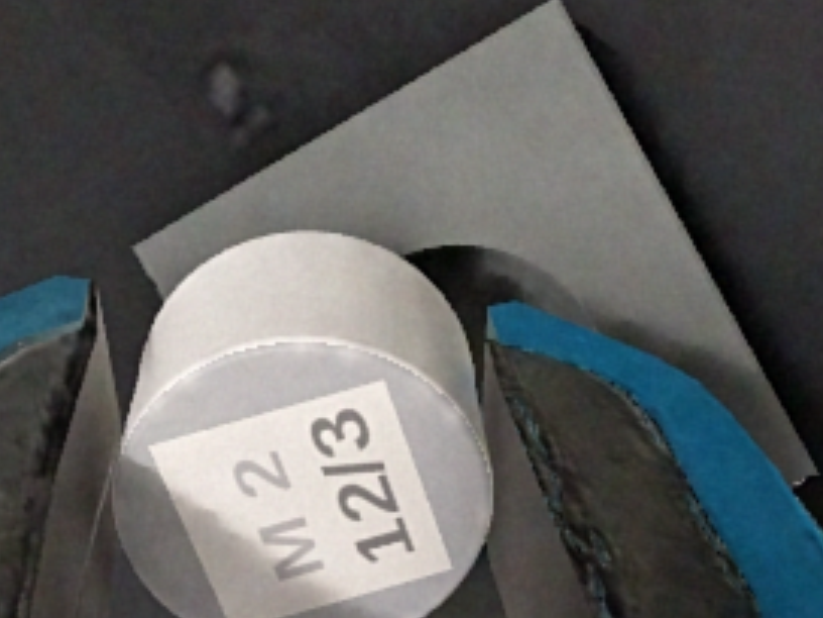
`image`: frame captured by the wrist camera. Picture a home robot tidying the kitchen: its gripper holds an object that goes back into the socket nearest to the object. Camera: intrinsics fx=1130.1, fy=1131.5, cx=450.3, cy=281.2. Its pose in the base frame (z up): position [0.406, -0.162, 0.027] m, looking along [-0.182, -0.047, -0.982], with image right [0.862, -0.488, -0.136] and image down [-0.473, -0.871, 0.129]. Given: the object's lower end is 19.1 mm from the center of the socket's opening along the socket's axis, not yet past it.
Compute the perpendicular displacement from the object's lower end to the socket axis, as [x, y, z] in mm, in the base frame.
[11.5, -13.3, 0.0]

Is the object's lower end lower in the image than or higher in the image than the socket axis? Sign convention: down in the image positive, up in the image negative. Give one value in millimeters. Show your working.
Leading end at [309, 384], socket at [459, 399]
Gap along the axis ≈ 19.1 mm
Pushed straight in, it lands at [344, 354]
Its miss has a component of 41.1 px up in the image
Scale that way ≈ 6.94 px/mm
Offset = 41.1 / 6.94 = 5.9 mm
Answer: -5.9

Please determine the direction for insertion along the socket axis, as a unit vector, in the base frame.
[0.00, 0.00, -1.00]

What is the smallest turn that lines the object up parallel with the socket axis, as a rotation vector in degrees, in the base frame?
[-21, -4, 0]

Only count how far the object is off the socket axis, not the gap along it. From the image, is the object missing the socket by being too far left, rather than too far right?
Yes

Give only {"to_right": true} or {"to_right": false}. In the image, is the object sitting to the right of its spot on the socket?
{"to_right": false}

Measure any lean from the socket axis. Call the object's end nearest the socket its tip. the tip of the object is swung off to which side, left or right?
left

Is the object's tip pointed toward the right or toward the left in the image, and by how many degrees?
Toward the left, 14°

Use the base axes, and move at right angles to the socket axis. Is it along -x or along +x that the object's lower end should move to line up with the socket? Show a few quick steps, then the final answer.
Move right ≈ 16.5 mm, along [0.87, -0.49, 0.00]
Move down in the image ≈ 5.9 mm, along [-0.49, -0.87, 0.00]
x: 16.5 × 0.87 + 5.9 × -0.49 = 11.5 mm
Answer: +x

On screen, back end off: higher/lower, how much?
Lower, 16°

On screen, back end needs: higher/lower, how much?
Higher, 16°

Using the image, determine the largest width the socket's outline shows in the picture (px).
309 px

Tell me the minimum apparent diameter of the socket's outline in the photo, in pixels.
298 px

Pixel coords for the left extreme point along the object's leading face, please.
[142, 398]

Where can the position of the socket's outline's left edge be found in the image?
[308, 394]

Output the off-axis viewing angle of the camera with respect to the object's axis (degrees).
29 deg

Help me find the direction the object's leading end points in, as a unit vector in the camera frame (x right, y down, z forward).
[-0.10, -0.40, 0.91]

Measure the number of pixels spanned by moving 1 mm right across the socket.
7.0

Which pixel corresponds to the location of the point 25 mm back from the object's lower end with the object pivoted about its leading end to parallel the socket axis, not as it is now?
[246, 436]

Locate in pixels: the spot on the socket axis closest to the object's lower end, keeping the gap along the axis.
[439, 435]
